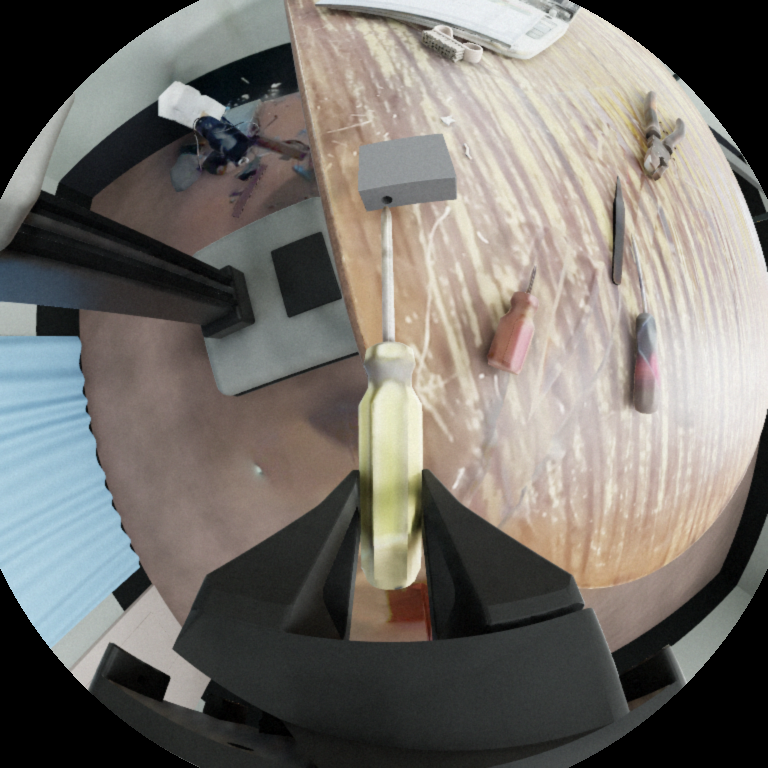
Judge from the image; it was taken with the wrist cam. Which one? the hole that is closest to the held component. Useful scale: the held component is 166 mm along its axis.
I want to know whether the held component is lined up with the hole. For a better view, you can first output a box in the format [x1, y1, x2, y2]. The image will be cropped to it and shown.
[330, 160, 430, 260]
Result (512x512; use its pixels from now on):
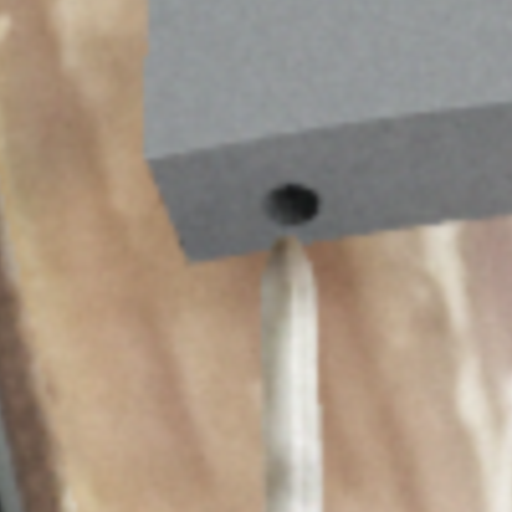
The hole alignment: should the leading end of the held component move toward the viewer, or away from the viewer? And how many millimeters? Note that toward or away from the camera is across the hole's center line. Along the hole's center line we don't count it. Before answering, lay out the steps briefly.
Leading end at [286, 239], hole at [290, 205]
Gap along the axis ≈ 6.6 mm
Pushed straight in, it lands at [283, 193]
Its miss has a component of 12.1 px toward the viewer
Scale that way ≈ 7.21 px/mm
Offset = 12.1 / 7.21 = 1.7 mm
Final answer: away, 1.7 mm
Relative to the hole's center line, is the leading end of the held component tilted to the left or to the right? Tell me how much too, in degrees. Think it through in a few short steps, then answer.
Leading end at [286, 239]
20 mm back along its center line: [289, 405]
If it were straight, that would be at [295, 395]
The difference has a component of 7.0 px to the left
At about 11.62 px/mm, that's 7.0 / 11.62 = 0.6 mm
Its tail end leans asin(0.6 / 20) = 2° that way, so its leading end points to the right
Final answer: right, 2°
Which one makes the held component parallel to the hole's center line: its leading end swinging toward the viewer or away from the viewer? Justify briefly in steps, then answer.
If it were straight, the held component would be seen about 44° from end-on
It's seen about 48° from end-on
Its tail end leans 48 - 44 = 4° away from the viewer, so its leading end points toward the viewer
Final answer: away
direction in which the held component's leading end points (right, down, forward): [-0.01, -0.99, 0.12]
